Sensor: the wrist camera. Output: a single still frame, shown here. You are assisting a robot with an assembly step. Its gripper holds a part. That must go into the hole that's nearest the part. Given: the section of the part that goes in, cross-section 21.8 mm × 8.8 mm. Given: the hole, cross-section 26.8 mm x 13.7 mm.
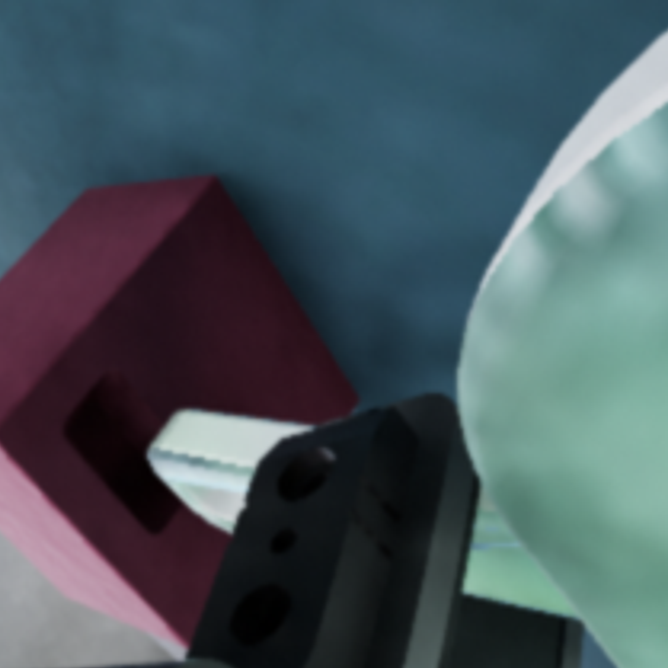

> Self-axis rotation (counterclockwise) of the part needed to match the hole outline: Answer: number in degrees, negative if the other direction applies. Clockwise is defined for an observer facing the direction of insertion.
-3
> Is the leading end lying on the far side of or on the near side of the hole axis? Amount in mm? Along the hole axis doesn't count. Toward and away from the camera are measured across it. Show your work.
Leading end at (186, 469), hole at (134, 454)
Gap along the axis ≈ 5.2 mm
Pushed straight in, it lands at (165, 464)
Its miss has a component of 32.1 px to the far side
Scale that way ≈ 4.96 px/mm
Offset = 32.1 / 4.96 = 6.5 mm
Answer: 6.5 mm to the far side
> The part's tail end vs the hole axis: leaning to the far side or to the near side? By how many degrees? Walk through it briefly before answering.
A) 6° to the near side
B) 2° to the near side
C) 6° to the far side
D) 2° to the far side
If it were straight, the part would be seen about 41° from end-on
It's seen about 35° from end-on
Its tail end leans 41 - 35 = 6° to the near side, so its leading end points to the far side
Answer: A
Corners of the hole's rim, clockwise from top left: (113, 362), (203, 476), (155, 540), (57, 429)
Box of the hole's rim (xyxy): [57, 362, 203, 540]
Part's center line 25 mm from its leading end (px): (289, 491)
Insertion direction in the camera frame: [-0.67, 0.00, 0.75]
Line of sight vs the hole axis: 38°
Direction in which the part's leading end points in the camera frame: [-0.59, 0.03, 0.81]
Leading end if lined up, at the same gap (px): (155, 458)
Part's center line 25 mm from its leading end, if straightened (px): (303, 494)
